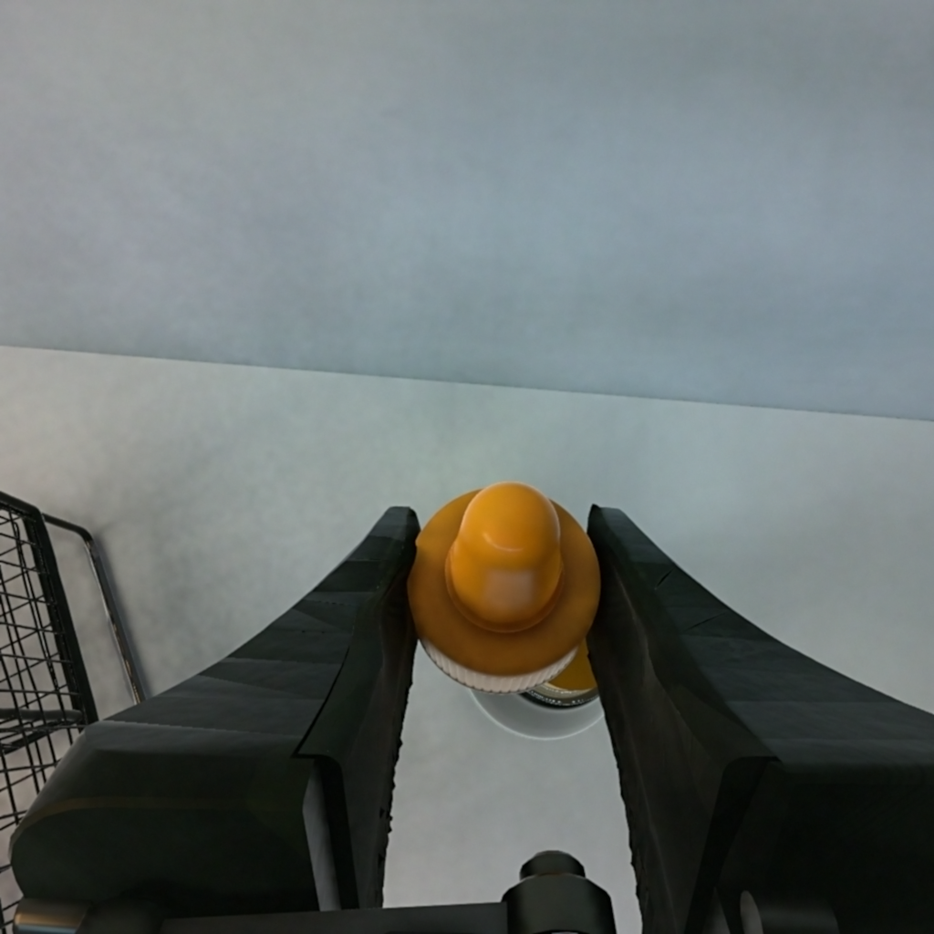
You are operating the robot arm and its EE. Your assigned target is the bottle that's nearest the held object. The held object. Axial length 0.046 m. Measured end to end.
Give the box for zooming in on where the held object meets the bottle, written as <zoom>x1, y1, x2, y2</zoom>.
<zoom>250, 430, 730, 910</zoom>
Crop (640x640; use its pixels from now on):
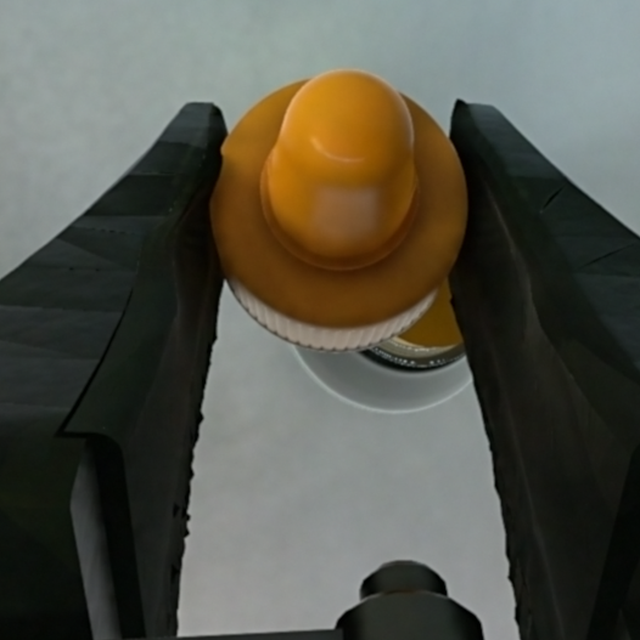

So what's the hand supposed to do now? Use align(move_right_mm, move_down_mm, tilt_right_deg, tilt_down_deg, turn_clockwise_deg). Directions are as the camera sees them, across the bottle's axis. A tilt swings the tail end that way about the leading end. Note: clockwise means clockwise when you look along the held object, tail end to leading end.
align(18.0, 2.7, 0, 5, 0)

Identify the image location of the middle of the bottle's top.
[430, 269]

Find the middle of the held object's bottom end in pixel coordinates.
[333, 229]

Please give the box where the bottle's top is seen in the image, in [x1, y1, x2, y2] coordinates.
[357, 195, 504, 347]

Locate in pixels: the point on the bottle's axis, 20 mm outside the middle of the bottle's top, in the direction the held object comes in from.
[450, 258]

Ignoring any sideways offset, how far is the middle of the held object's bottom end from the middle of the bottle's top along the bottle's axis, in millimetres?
Hard to tell when looking along the axis: probably 20 to 36 mm. A look from the side would settle it.

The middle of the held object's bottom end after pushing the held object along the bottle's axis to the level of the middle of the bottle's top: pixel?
[325, 253]
